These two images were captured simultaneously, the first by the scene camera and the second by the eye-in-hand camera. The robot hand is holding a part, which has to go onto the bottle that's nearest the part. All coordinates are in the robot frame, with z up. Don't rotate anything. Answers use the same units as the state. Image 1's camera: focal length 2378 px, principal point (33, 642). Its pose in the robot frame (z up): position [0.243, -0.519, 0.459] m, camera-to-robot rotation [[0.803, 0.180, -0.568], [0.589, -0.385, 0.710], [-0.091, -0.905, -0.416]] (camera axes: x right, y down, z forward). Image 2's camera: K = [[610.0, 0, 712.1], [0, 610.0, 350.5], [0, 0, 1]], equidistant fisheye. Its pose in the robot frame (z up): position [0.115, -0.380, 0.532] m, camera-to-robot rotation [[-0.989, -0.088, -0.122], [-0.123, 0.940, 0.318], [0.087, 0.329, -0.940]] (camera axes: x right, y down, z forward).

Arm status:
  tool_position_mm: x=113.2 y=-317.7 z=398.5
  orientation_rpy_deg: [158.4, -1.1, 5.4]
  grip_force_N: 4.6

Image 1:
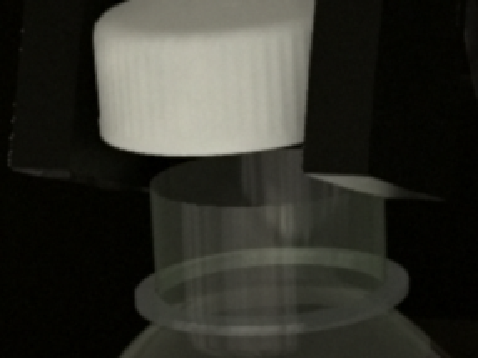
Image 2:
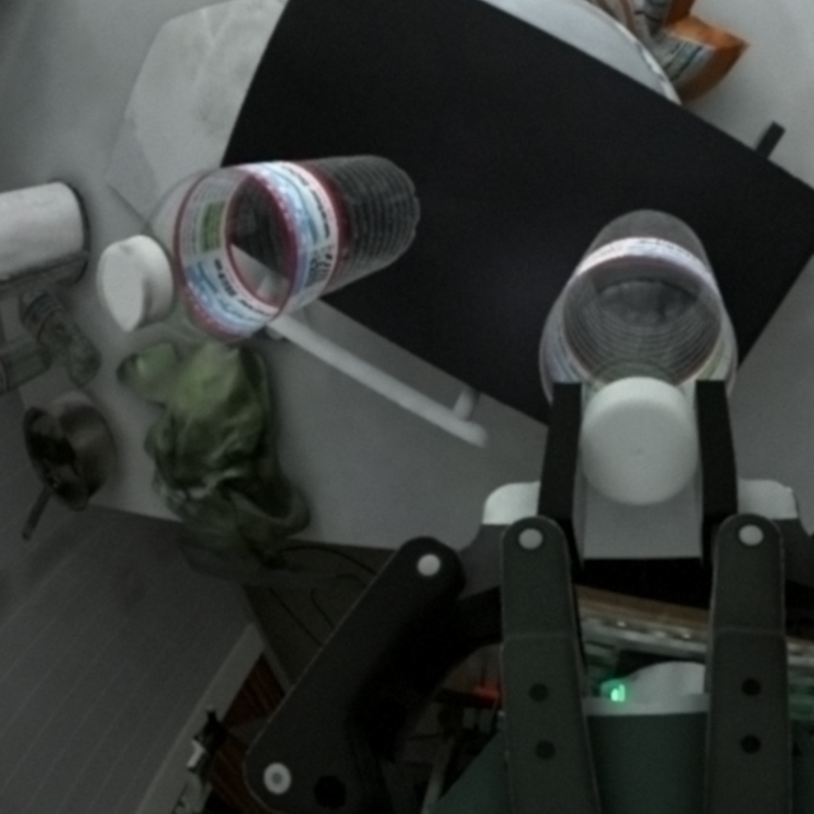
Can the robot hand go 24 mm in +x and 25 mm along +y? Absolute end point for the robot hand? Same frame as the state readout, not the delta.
x=137.2 y=-292.7 z=398.5
